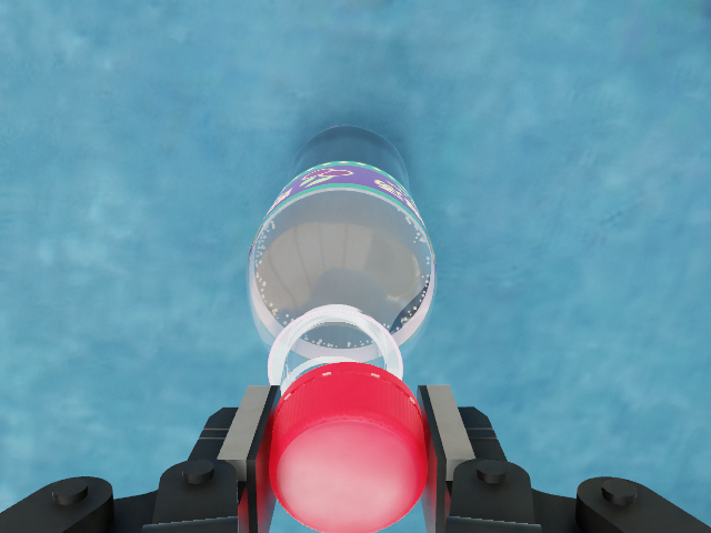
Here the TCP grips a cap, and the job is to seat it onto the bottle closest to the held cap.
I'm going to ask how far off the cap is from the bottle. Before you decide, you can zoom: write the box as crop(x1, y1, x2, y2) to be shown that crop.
crop(210, 273, 470, 533)
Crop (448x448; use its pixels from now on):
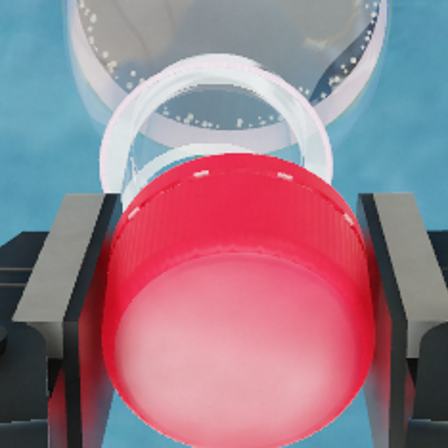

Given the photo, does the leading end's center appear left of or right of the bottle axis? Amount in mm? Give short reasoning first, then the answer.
Leading end at (238, 261), bottle at (211, 229)
Gap along the axis ≈ 11.2 mm
Pushed straight on, it lands at (239, 214)
Its miss has a component of 27.2 px right
Scale that way ≈ 7.75 px/mm
Offset = 27.2 / 7.75 = 3.5 mm
Answer: right, 3.5 mm

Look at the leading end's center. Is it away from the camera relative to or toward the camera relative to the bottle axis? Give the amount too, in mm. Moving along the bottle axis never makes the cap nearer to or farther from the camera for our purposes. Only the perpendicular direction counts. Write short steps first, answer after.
Leading end at (238, 261), bottle at (211, 229)
Gap along the axis ≈ 11.2 mm
Pushed straight on, it lands at (239, 214)
Its miss has a component of 15.8 px toward the camera
Scale that way ≈ 6.83 px/mm
Offset = 15.8 / 6.83 = 2.3 mm
Answer: toward, 2.3 mm

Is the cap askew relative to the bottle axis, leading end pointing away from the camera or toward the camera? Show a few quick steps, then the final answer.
If it were straight, the cap would be seen about 32° from end-on
It's seen about 36° from end-on
Its rear end leans 36 - 32 = 4° away from the camera, so its leading end points toward the camera
Answer: toward

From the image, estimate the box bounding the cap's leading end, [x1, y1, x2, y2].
[110, 152, 364, 362]

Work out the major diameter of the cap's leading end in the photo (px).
254 px

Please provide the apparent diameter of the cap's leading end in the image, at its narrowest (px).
210 px

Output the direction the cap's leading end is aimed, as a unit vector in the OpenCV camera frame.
[-0.01, -0.40, 0.92]

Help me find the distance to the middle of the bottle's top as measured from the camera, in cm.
16.3 cm

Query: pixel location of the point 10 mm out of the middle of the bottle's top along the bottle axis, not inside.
(208, 271)

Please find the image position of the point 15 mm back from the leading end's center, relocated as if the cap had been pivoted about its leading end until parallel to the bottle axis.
(235, 336)
